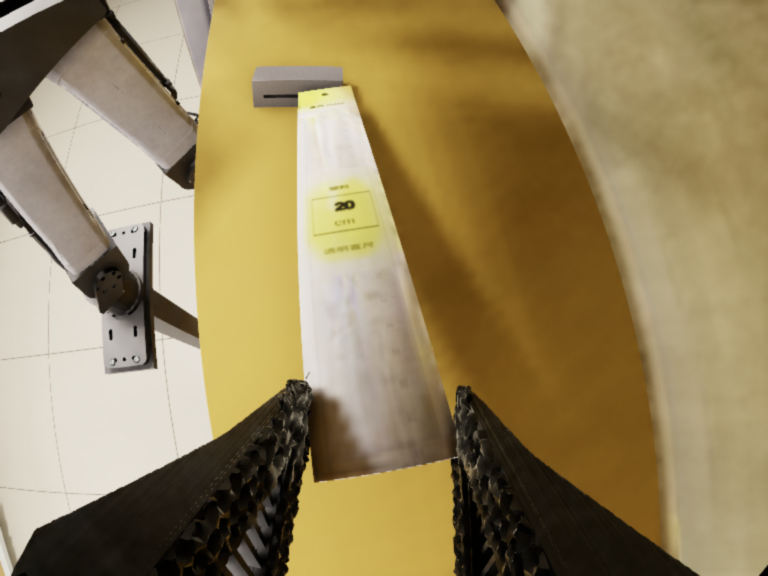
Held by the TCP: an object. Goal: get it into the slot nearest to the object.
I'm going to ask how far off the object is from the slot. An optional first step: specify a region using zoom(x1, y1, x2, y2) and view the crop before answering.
zoom(190, 30, 410, 250)
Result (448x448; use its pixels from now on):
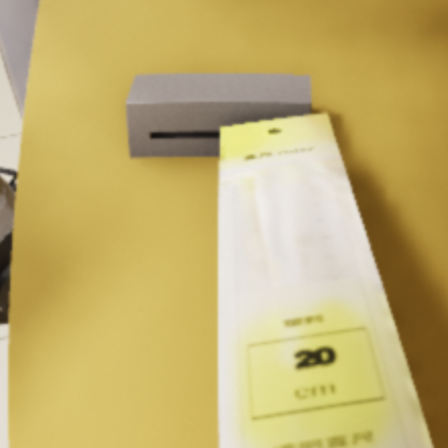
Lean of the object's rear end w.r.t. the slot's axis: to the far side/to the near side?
Near side
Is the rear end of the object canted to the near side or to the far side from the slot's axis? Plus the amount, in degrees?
9.6 degrees to the near side
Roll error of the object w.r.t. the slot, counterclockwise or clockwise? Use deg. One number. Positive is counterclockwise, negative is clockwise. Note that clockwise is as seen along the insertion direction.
8.8
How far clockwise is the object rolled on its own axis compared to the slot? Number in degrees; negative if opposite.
-8.8
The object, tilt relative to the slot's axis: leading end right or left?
Left
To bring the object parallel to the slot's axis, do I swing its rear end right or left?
Left
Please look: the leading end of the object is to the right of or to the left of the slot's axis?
Right
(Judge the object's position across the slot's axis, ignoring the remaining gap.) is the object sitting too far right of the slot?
yes
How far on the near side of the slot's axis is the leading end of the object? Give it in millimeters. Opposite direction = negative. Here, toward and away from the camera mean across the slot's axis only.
9
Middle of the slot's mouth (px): [203, 134]
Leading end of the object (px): [273, 121]
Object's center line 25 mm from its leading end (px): [277, 145]
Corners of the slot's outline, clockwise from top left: [149, 132], [257, 131], [257, 138], [149, 138]
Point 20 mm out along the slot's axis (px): [198, 163]
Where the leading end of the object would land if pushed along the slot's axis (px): [273, 118]
